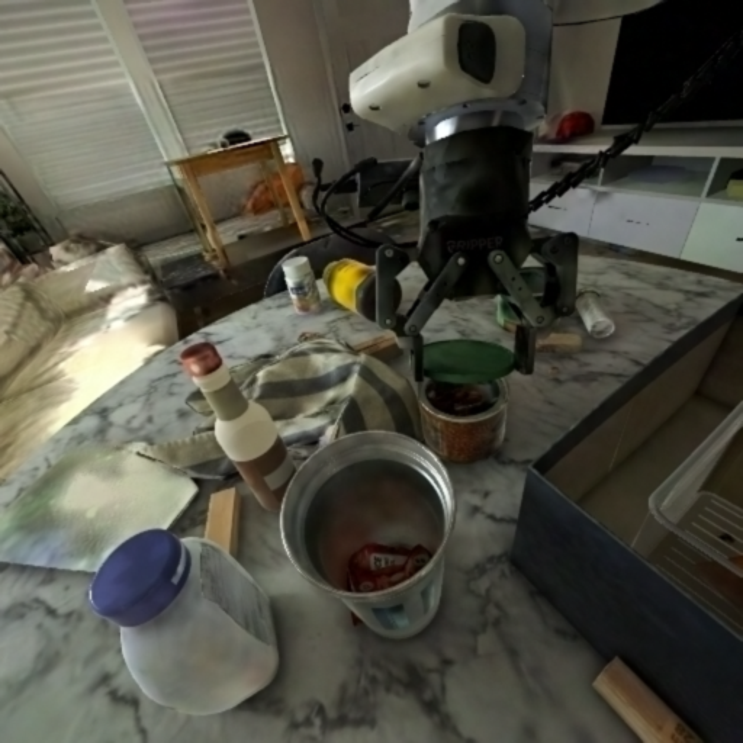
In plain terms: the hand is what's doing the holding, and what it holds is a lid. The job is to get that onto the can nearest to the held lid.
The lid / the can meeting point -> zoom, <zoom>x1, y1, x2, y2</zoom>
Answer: <zoom>370, 260, 550, 440</zoom>
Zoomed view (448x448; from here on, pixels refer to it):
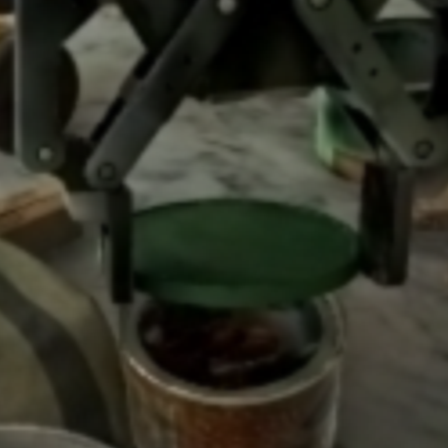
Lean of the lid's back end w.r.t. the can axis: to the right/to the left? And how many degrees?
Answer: Right, 2°
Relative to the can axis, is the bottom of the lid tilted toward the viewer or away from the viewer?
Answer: Toward
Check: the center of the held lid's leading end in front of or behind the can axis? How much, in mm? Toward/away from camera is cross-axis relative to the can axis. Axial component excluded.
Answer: Behind, 1 mm
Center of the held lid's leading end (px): (225, 254)
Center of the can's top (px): (228, 317)
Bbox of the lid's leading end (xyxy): [99, 214, 360, 307]
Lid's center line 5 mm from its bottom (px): (225, 242)
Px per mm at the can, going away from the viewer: 1.7
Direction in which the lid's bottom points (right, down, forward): [0.07, 0.92, 0.38]
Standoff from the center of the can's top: 30 mm
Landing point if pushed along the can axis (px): (226, 315)
